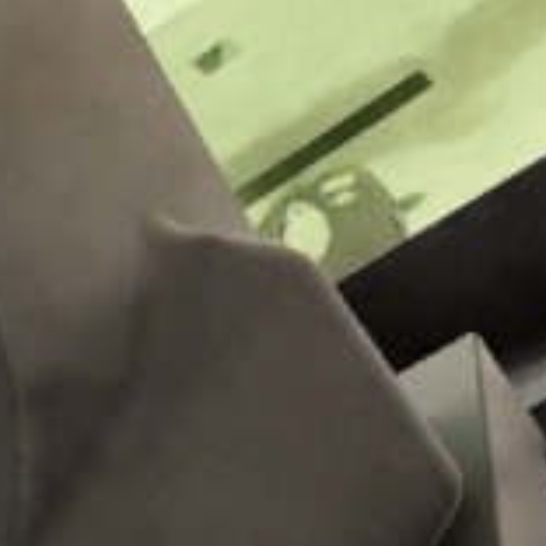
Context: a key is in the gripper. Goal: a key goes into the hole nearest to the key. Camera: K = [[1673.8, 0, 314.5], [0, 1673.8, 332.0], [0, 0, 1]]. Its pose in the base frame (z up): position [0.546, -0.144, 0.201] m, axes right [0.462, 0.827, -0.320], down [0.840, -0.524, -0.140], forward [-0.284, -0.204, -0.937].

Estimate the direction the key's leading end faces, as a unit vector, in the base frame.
[-1.00, 0.03, -0.03]

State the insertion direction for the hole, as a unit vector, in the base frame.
[-1.00, 0.00, 0.00]

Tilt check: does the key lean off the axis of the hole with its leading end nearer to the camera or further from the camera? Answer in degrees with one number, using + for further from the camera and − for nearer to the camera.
2

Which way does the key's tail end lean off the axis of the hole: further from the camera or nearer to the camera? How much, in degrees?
2° nearer

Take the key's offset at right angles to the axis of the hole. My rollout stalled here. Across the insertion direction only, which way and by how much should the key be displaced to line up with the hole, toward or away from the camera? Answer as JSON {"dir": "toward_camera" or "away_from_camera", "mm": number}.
{"dir": "away_from_camera", "mm": 5.0}

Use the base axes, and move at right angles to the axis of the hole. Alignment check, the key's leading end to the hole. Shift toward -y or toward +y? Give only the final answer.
+y

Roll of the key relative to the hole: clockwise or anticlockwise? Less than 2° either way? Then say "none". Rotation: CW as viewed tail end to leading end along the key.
anticlockwise

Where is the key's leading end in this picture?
(282, 197)

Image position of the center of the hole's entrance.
(326, 143)

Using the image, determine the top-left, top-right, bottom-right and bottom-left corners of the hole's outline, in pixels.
(217, 202), (420, 68), (434, 84), (238, 214)

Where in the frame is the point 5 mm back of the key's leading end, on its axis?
(301, 234)

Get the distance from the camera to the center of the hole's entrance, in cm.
19.4 cm

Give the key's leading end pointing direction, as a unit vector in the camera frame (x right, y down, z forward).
[-0.42, -0.85, 0.31]

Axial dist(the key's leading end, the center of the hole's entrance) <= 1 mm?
no

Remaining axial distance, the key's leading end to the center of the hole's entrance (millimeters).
5.0 mm

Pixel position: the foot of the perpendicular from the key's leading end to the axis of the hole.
(346, 179)

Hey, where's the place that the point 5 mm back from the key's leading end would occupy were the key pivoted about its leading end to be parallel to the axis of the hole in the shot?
(303, 234)

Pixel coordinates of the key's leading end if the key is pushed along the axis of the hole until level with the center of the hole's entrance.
(262, 160)
